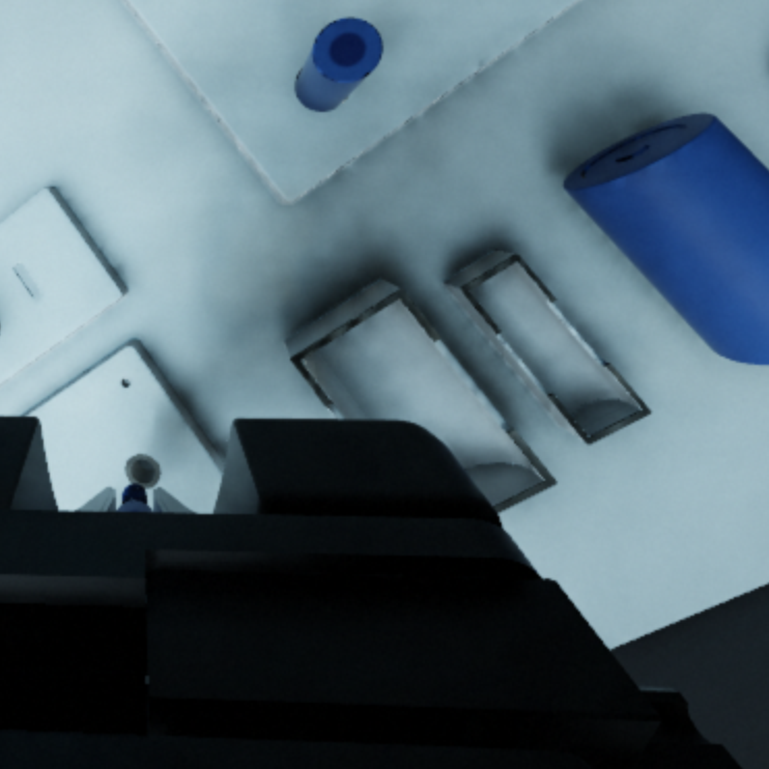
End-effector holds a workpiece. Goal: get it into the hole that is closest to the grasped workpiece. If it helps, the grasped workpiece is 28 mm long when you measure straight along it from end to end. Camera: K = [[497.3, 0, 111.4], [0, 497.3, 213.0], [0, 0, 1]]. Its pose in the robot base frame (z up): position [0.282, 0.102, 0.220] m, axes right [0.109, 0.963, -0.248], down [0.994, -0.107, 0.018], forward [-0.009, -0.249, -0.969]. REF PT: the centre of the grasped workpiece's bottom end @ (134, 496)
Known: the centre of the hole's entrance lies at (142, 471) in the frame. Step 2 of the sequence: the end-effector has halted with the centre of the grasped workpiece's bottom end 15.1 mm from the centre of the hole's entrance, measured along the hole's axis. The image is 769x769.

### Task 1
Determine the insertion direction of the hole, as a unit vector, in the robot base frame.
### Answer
[0.00, 0.00, -1.00]
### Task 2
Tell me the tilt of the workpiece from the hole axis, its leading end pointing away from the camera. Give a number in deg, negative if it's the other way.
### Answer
+14
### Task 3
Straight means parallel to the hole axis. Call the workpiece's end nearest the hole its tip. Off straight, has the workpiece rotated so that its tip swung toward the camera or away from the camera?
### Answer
Away from the camera
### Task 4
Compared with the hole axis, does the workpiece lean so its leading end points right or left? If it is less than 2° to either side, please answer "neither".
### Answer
left
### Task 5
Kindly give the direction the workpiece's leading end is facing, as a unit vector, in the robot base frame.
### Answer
[0.17, -0.21, -0.96]
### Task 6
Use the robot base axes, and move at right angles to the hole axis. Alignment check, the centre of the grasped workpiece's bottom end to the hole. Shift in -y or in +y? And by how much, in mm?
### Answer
0.0 mm
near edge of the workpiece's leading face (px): (138, 483)
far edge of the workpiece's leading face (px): (130, 509)
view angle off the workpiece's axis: 20°
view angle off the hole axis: 30°
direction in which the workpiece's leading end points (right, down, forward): [0.05, 0.17, 0.98]
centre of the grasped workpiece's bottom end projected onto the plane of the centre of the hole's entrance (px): (143, 472)
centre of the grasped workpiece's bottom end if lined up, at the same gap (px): (134, 495)
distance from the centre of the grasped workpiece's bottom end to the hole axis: 0.3 mm
